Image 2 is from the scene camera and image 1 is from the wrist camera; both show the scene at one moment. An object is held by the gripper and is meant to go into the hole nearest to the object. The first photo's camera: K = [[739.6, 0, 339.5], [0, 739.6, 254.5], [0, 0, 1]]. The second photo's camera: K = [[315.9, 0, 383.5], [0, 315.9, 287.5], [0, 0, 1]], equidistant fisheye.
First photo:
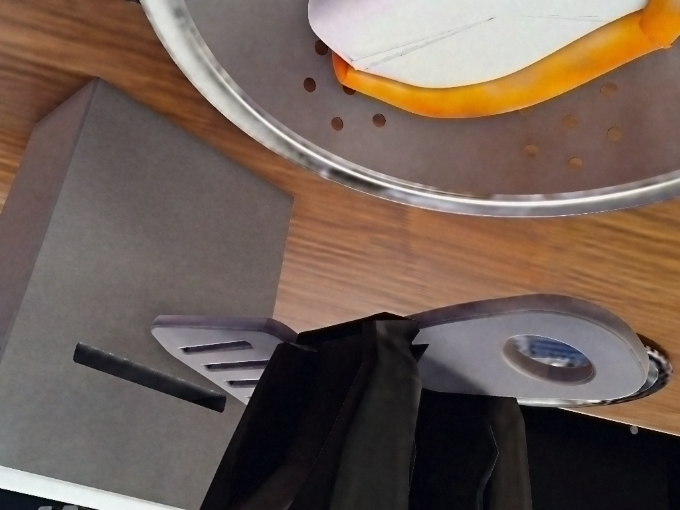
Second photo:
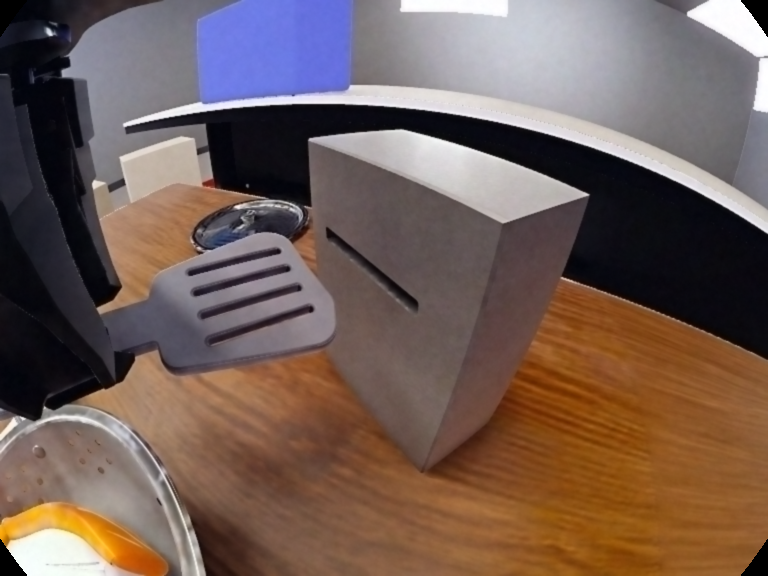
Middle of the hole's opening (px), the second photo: (363, 264)
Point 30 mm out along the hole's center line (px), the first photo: (237, 362)
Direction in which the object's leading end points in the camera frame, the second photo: [0.79, -0.26, 0.55]

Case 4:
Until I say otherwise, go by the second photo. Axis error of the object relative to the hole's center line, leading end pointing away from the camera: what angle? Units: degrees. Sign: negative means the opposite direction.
+4.1

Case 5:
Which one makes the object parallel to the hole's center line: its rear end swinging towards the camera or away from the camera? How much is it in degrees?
Away, 4.1 degrees
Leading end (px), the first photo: (204, 371)
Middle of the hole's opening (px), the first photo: (155, 379)
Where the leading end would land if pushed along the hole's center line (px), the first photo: (177, 376)

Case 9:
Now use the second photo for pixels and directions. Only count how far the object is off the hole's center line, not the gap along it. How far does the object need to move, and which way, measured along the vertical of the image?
1 mm toward the bottom

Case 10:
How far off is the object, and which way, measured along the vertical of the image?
1 mm toward the top
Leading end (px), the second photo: (315, 275)

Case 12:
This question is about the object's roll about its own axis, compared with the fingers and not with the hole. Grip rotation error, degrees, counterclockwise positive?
-9.4°
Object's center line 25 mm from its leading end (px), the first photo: (273, 367)

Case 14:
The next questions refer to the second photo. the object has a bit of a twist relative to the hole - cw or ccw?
cw
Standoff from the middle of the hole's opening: 11 mm
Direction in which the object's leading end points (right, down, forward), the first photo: [-0.69, 0.15, 0.71]

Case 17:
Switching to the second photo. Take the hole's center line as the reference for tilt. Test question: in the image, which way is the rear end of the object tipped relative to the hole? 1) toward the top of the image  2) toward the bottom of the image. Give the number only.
1

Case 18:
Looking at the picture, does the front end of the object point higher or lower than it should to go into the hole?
lower
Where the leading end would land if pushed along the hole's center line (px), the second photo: (352, 262)
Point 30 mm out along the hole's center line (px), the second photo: (245, 307)

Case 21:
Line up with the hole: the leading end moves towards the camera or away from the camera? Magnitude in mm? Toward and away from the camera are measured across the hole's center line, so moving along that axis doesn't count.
Towards, 6 mm

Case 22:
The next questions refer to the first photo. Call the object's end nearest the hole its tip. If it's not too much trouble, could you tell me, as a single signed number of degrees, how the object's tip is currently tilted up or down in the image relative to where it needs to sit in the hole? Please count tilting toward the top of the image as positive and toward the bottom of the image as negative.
+4.5°

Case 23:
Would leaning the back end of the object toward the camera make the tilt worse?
Yes
